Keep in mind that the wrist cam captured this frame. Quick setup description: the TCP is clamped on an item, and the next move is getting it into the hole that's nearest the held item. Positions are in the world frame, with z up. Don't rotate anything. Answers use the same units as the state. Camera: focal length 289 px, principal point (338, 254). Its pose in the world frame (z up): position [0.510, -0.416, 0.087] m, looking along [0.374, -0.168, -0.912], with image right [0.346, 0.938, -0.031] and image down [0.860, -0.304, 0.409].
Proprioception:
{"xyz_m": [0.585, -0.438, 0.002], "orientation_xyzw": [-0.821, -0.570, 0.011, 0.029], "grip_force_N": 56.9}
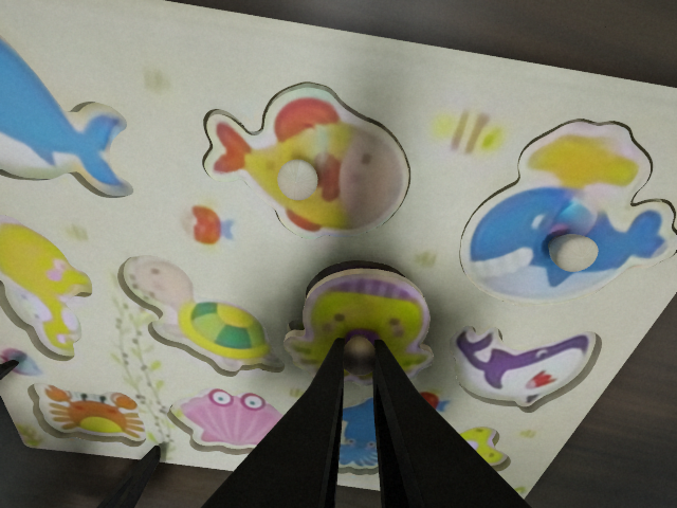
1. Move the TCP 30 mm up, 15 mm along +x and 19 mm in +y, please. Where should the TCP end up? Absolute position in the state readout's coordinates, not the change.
[0.600, -0.419, 0.032]
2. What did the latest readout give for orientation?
[-0.821, -0.570, 0.011, 0.029]
